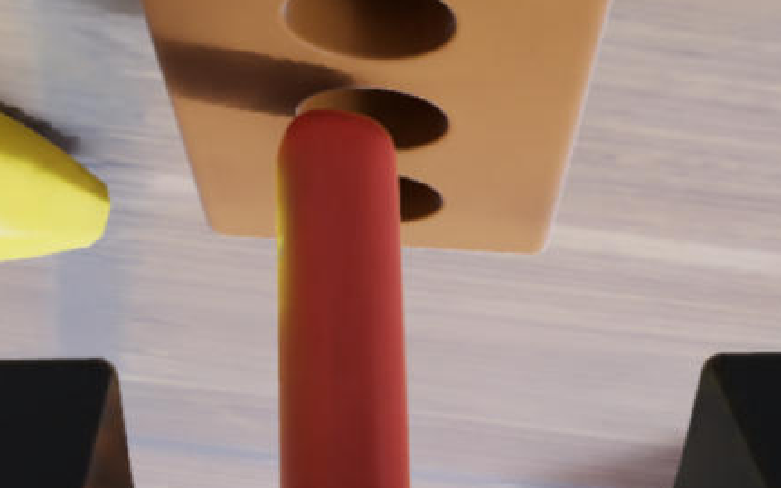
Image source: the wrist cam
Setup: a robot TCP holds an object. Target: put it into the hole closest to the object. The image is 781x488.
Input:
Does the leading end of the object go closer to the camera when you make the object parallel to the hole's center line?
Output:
yes
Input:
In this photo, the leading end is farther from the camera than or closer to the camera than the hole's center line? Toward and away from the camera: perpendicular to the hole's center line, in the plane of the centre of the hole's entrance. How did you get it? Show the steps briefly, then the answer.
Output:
Leading end at (334, 125), hole at (371, 120)
Gap along the axis ≈ 4.2 mm
Pushed straight in, it lands at (337, 95)
Its miss has a component of 22.6 px closer to the camera
Scale that way ≈ 3.26 px/mm
Offset = 22.6 / 3.26 = 6.9 mm
=> closer
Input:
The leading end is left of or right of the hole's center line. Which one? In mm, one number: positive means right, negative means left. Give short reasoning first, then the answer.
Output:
Leading end at (334, 125), hole at (371, 120)
Gap along the axis ≈ 4.2 mm
Pushed straight in, it lands at (337, 95)
Its miss has a component of 36.1 px left
Scale that way ≈ 7.7 px/mm
Offset = 36.1 / 7.7 = 4.7 mm
=> -4.7
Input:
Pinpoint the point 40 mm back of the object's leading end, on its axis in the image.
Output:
(315, 432)
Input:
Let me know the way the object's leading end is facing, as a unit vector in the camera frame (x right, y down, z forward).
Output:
[0.06, -0.75, 0.66]
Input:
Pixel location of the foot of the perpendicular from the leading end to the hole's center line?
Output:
(369, 150)
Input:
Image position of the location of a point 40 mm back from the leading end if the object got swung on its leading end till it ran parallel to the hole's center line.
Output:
(308, 451)
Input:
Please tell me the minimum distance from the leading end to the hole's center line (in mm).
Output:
8.4 mm
